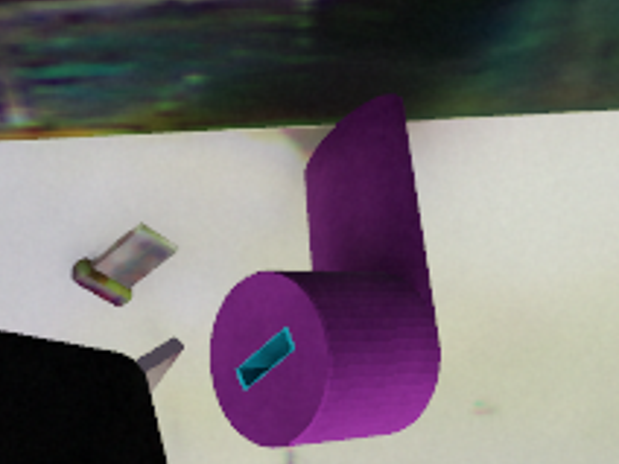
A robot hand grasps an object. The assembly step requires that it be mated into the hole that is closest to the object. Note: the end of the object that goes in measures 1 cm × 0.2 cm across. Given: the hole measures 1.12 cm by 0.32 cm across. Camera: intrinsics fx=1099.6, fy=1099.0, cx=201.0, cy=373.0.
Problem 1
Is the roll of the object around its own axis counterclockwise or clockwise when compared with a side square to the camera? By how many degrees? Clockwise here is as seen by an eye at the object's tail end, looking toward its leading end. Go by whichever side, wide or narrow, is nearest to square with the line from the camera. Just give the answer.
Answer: 17° counterclockwise

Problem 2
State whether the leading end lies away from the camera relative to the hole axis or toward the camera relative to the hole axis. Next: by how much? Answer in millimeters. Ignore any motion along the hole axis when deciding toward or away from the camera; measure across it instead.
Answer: 2 mm toward

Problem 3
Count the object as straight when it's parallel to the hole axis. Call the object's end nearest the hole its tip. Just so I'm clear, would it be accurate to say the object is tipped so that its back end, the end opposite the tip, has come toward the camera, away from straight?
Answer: Yes

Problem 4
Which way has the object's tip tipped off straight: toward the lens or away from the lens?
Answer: Away from the lens, by 15°.

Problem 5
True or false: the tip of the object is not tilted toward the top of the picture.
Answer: False

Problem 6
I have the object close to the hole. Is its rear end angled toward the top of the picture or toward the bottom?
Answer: Bottom

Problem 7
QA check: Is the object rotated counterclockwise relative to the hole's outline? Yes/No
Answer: Yes

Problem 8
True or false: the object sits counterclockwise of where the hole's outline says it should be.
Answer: True.

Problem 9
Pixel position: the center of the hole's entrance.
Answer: (264, 359)

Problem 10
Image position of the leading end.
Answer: (162, 366)

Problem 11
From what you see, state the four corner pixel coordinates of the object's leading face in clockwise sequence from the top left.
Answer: (174, 336), (185, 347), (151, 395), (140, 384)

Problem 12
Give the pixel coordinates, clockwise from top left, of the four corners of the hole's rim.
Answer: (238, 368), (283, 329), (292, 349), (246, 388)

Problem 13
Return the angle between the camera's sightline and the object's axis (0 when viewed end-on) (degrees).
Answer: 43

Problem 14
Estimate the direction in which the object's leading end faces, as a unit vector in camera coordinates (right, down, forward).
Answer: [0.55, -0.36, 0.75]

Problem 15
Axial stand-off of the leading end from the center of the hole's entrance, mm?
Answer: 19 mm

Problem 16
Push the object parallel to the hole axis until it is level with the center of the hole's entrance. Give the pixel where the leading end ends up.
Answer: (274, 360)

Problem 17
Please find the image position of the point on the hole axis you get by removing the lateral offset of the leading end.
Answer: (153, 365)
